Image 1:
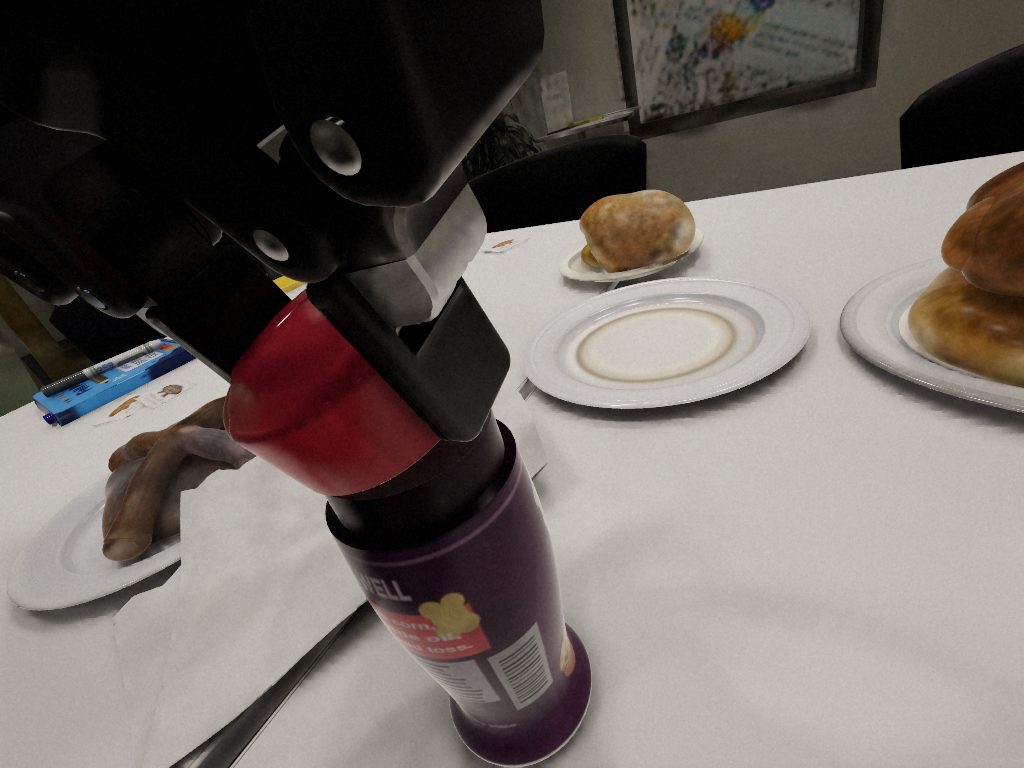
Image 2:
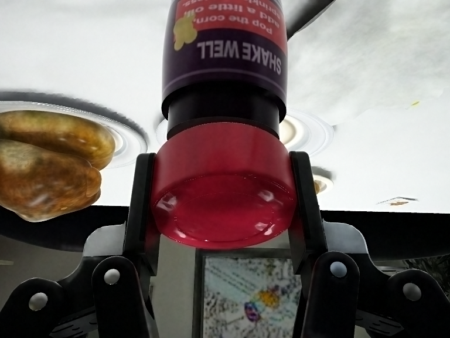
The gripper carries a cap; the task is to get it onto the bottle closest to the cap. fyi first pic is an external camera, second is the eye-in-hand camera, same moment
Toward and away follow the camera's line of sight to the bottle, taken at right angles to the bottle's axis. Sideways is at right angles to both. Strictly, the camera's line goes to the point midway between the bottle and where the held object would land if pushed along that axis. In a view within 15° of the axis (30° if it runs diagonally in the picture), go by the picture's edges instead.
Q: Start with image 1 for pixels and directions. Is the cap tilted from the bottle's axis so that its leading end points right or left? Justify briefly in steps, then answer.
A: Leading end at (385, 392)
20 mm back along its center line: (320, 330)
If it were straight, that would be at (347, 309)
The difference has a component of 32.3 px left
At about 5.32 px/mm, that's 32.3 / 5.32 = 6.1 mm
Its back end leans asin(6.1 / 20) = 18° that way, so its leading end points right
Answer: Right

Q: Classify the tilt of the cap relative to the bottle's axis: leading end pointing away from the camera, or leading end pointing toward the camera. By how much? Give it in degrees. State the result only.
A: Away, 9°

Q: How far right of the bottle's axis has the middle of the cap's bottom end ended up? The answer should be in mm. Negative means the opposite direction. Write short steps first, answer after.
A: Leading end at (385, 392), bottle at (403, 433)
Gap along the axis ≈ 11.0 mm
Pushed straight on, it lands at (404, 432)
Its miss has a component of 0.8 px right
Scale that way ≈ 4.47 px/mm
Offset = 0.8 / 4.47 = 0.2 mm
Answer: +0.2
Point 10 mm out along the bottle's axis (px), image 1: (387, 397)
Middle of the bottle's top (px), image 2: (223, 141)
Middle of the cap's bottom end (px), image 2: (222, 169)
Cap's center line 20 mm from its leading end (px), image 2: (224, 217)
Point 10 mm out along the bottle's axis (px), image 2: (222, 166)
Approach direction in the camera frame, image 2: [0.02, -0.95, 0.31]
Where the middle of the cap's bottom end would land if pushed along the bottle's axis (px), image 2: (223, 141)
